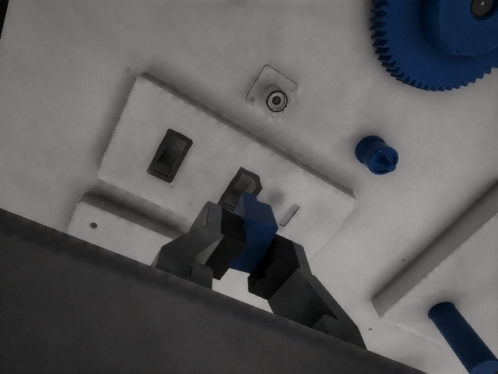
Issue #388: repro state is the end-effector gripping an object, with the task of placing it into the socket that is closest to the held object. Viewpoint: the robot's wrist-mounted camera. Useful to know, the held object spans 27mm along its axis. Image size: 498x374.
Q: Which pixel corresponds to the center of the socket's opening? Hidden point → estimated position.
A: x=241, y=192
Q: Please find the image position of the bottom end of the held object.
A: x=244, y=210
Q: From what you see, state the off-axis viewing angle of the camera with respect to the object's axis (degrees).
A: 29 degrees
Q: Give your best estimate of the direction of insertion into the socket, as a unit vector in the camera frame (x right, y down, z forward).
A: [-0.07, -0.47, 0.88]
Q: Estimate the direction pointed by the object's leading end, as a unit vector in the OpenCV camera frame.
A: [-0.10, -0.41, 0.91]
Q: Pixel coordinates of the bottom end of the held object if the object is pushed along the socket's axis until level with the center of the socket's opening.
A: x=242, y=192
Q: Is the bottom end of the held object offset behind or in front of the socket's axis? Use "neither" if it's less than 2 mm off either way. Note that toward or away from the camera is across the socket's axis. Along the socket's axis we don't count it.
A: neither
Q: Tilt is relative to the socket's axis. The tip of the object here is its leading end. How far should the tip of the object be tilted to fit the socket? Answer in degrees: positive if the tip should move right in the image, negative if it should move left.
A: +2°
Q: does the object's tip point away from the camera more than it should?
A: yes
